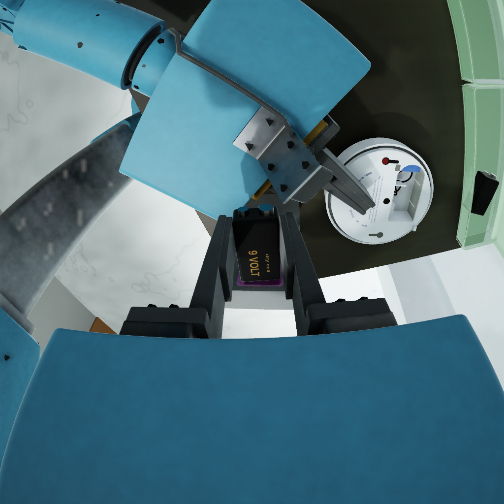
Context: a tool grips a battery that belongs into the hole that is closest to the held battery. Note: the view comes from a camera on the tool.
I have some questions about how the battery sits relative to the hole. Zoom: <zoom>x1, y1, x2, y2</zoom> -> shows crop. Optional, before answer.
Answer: <zoom>220, 180, 350, 310</zoom>
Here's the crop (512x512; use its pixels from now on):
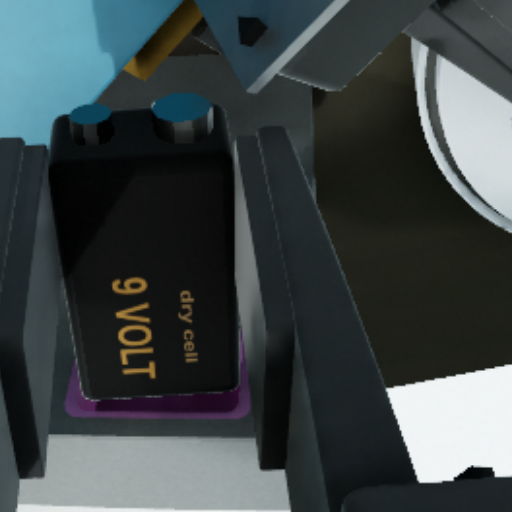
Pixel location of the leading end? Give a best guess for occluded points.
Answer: (160, 365)
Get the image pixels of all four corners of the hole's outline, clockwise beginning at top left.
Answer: (90, 334), (243, 334), (238, 412), (74, 411)
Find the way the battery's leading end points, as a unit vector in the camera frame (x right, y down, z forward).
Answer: [0.09, 0.78, 0.62]
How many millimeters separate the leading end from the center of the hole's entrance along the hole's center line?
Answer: 1.5 mm
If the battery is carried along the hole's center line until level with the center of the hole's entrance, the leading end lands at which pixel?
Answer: (161, 372)
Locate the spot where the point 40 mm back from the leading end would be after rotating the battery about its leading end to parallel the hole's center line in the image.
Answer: (131, 167)
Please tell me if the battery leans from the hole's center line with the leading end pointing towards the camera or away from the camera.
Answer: towards
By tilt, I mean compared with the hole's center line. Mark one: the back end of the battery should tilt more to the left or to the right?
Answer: left
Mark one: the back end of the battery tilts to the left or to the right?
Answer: right
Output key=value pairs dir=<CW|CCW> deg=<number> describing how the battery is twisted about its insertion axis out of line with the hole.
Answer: dir=CCW deg=7.2
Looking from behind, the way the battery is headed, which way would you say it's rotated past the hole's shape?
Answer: Counterclockwise.
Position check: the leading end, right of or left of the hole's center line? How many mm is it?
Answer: right, 0.1 mm
